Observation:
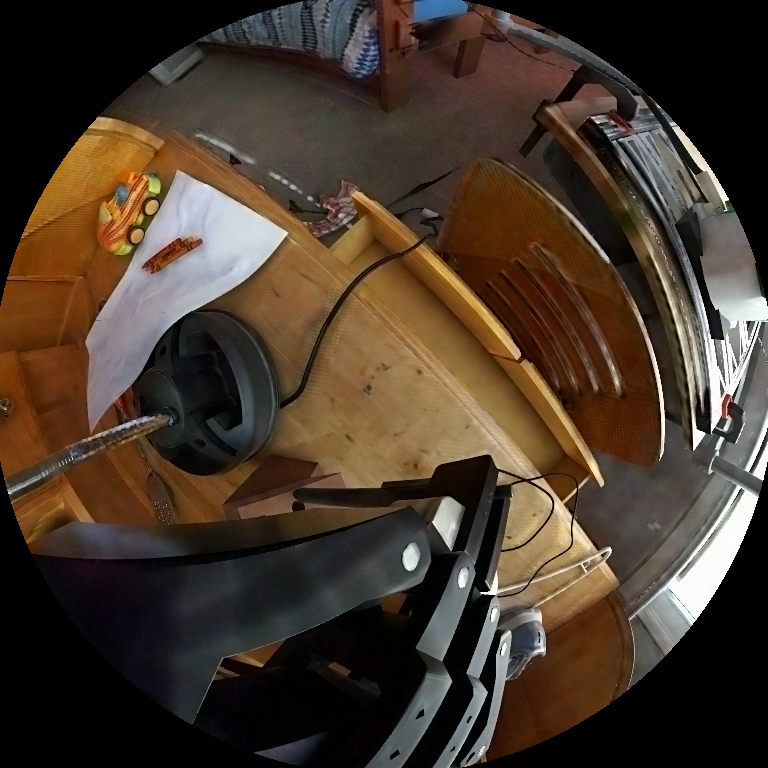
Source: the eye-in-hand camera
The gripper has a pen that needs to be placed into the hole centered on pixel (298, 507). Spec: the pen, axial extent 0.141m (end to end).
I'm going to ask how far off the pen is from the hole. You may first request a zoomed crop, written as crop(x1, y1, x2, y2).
crop(260, 440, 360, 540)
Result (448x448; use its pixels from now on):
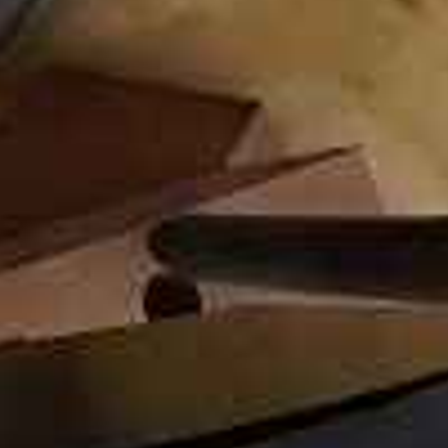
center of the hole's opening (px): [172, 303]
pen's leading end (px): [153, 243]
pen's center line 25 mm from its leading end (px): [240, 250]
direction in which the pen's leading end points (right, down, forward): [-0.73, 0.28, 0.63]
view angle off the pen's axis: 28 degrees
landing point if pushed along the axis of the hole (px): [145, 243]
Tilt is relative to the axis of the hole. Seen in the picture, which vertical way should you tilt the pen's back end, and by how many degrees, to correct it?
Up, 4°
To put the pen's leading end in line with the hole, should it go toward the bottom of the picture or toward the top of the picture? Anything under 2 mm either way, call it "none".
down
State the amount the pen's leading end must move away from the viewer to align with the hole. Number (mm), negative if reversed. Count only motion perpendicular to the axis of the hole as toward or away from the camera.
4.3
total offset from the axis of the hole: 10.3 mm
